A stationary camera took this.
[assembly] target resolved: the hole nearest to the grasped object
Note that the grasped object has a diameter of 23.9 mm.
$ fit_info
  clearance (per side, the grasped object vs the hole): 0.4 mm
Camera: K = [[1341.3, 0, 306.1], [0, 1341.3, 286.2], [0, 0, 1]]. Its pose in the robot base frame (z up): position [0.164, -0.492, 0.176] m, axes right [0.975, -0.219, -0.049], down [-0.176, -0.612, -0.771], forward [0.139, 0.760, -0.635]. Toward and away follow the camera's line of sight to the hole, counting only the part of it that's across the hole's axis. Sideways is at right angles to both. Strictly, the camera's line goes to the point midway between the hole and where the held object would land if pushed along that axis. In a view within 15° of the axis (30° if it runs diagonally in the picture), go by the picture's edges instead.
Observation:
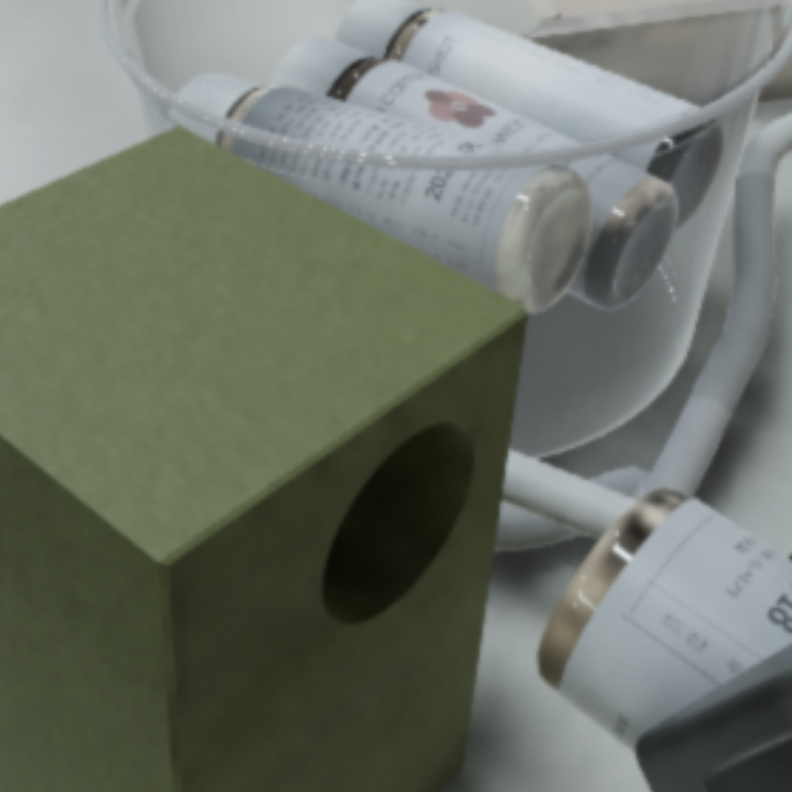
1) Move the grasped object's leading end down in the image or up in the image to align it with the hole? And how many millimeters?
Down, 7 mm

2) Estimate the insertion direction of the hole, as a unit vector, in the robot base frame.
[-0.55, 0.84, 0.00]

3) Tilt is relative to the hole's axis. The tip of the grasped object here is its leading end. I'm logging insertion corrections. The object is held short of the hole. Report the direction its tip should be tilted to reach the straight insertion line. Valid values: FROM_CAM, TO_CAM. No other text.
FROM_CAM

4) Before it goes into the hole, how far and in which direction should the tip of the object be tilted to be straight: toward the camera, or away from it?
6.1° away from the camera

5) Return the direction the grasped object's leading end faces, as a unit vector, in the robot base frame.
[-0.56, 0.82, 0.11]

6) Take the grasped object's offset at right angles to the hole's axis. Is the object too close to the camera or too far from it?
Too far

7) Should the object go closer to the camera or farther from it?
Closer

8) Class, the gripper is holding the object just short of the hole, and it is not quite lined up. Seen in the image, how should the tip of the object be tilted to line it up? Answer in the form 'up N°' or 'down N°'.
down 2.8°

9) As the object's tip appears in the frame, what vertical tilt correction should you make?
Tip tilted down

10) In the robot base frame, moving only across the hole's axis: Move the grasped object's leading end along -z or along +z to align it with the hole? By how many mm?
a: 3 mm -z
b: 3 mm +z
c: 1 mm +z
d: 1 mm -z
d
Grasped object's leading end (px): (599, 576)
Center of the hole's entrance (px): (401, 524)
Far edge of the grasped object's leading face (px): (616, 589)
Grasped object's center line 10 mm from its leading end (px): (684, 636)
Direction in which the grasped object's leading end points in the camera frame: [-0.73, -0.49, 0.47]
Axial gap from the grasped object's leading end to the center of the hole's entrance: 20 mm
